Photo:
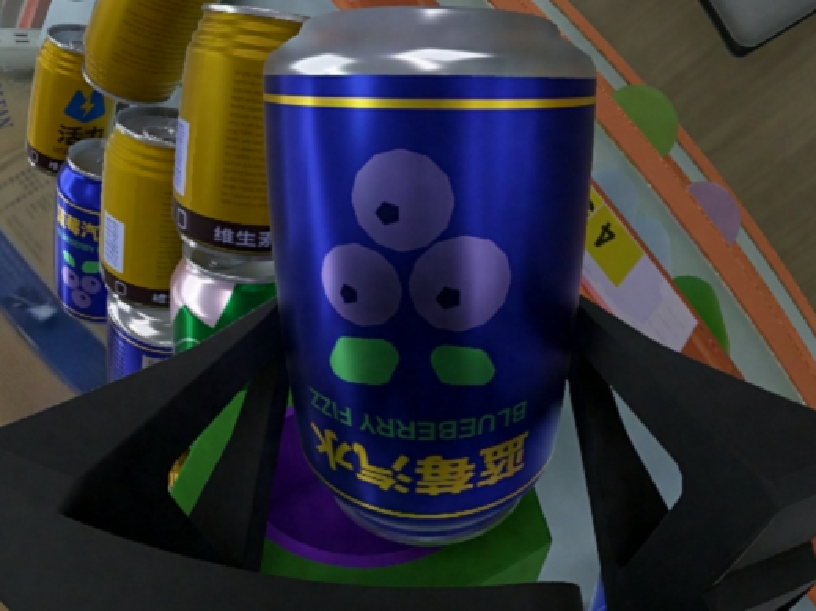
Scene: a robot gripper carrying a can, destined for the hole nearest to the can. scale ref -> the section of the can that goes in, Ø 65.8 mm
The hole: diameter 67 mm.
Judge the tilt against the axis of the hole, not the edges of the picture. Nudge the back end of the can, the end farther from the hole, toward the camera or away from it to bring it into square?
Away from it
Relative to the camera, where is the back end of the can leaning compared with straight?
Toward the camera
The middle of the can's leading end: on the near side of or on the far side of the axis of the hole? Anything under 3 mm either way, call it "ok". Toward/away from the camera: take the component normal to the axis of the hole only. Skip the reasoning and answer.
near side
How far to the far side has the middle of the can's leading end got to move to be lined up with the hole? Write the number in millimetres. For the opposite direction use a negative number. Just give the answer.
6
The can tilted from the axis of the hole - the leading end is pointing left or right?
right
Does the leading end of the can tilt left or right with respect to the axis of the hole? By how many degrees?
right, 4°
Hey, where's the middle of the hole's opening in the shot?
(358, 468)
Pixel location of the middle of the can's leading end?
(427, 471)
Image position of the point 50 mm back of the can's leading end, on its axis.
(427, 323)
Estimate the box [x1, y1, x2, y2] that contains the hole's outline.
[244, 403, 471, 555]
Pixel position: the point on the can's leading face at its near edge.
(430, 547)
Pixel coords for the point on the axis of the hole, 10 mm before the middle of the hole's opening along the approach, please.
(358, 444)
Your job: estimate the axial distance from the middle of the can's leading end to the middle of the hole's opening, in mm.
7 mm
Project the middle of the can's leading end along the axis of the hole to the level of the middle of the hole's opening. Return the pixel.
(425, 486)
